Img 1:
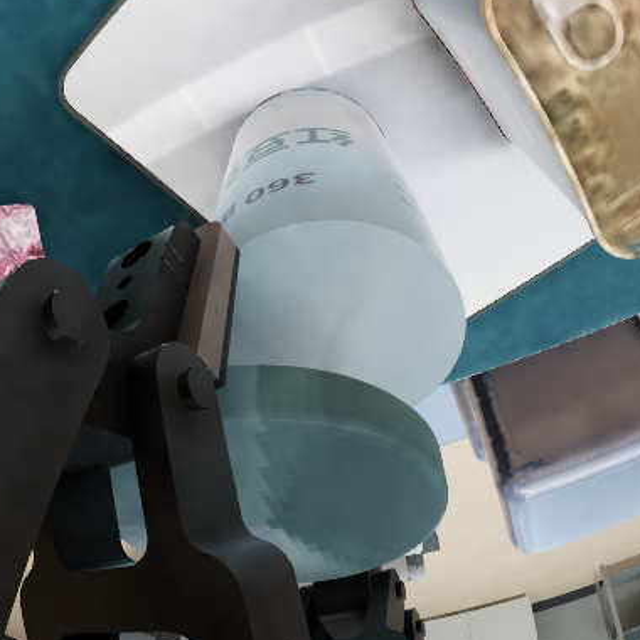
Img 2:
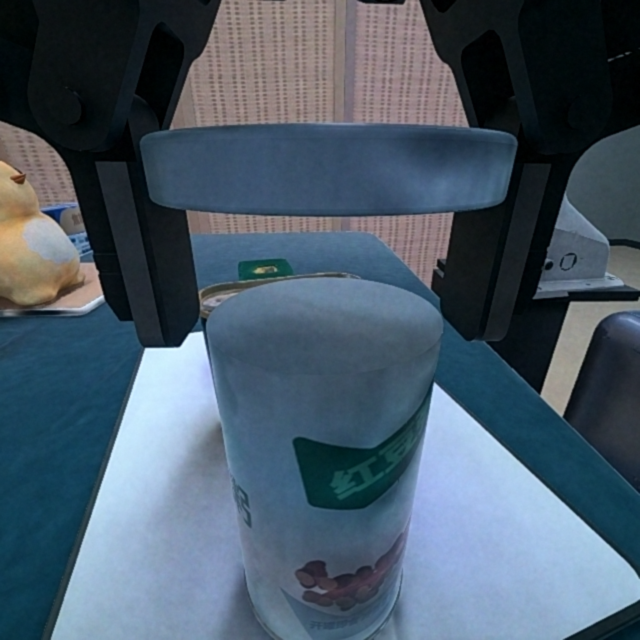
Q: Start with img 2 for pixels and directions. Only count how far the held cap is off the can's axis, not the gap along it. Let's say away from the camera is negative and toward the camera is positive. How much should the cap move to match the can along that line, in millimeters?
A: -14.2 mm

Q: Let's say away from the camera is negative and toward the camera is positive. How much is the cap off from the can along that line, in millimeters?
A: +14.2 mm

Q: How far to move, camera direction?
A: 14.2 mm away from the camera.

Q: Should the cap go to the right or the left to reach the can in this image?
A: The left
